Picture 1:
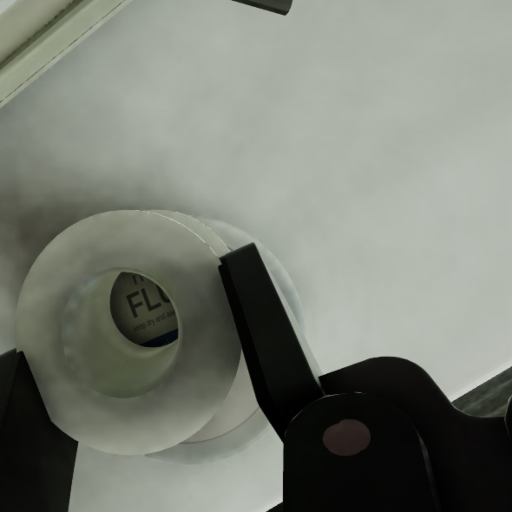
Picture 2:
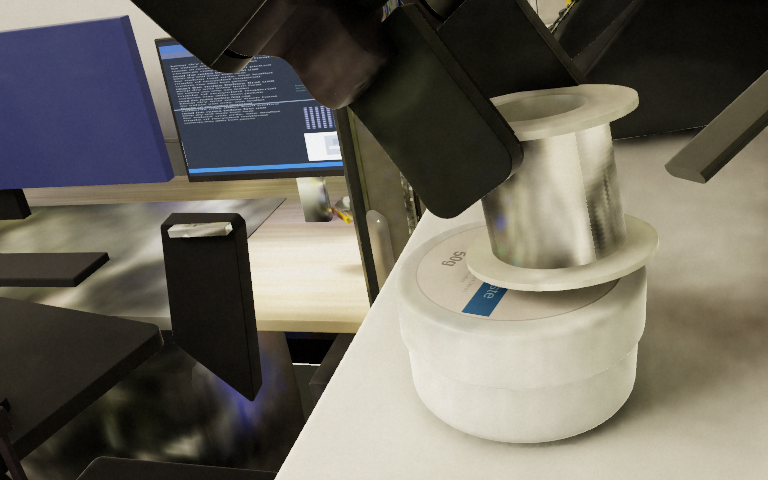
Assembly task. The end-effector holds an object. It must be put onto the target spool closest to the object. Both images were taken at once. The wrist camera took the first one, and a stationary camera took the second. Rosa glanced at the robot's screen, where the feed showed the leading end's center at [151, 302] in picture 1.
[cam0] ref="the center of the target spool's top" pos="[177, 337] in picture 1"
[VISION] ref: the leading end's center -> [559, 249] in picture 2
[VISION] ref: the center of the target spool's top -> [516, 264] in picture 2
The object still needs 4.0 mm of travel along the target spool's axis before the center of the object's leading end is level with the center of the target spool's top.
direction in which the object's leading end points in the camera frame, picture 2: [0.20, 0.93, 0.32]
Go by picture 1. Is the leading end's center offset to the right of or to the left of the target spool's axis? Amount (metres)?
0.0055 m left
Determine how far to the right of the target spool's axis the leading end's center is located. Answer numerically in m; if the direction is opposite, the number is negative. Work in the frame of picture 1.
-0.0055
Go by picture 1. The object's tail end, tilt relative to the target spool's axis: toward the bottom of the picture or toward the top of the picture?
down
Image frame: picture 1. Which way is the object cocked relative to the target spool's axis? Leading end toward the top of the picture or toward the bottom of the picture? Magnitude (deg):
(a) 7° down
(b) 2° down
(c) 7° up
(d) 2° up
c
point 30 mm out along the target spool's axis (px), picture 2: [505, 140]
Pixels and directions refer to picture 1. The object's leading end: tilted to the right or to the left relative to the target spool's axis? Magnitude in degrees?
1° right
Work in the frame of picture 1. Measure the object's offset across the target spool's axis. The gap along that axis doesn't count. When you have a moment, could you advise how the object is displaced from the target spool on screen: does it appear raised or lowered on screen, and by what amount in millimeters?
Raised, 8.3 mm
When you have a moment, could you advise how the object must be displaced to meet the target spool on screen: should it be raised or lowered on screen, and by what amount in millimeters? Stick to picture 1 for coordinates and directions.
Lowered, 8.3 mm
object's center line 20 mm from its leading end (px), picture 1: [131, 316]
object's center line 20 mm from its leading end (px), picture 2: [546, 163]
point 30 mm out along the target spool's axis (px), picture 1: [155, 350]
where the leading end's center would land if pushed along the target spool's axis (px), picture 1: [154, 302]
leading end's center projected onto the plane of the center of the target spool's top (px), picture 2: [560, 265]
